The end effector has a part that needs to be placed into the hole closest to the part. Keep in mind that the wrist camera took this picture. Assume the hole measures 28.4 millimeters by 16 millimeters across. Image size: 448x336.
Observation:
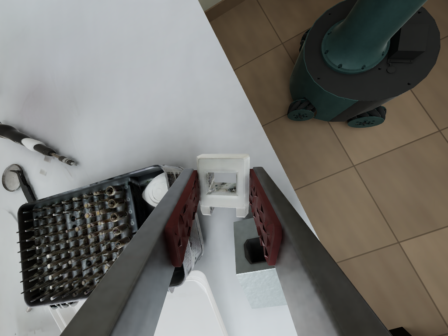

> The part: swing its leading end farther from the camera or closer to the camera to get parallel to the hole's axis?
farther
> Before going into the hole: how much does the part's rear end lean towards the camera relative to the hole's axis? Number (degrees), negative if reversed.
-8
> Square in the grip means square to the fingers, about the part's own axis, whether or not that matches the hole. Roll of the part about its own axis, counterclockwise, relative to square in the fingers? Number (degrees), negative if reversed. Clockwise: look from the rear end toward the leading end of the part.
-9
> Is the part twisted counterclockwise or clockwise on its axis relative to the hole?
clockwise
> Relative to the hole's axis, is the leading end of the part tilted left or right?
left
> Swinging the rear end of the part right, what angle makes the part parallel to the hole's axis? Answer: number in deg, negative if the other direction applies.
-17
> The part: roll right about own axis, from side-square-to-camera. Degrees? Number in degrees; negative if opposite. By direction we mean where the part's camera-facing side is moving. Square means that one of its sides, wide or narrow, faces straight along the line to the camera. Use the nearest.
-9
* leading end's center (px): (224, 212)
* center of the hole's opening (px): (267, 247)
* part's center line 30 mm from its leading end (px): (223, 161)
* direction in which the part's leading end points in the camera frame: [0.03, 0.97, 0.25]
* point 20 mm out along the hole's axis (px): (261, 226)
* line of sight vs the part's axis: 58 degrees
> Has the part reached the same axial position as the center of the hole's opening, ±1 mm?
no
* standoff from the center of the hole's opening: 38 mm
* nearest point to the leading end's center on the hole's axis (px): (255, 204)
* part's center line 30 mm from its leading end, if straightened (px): (206, 166)
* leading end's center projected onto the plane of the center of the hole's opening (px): (241, 253)
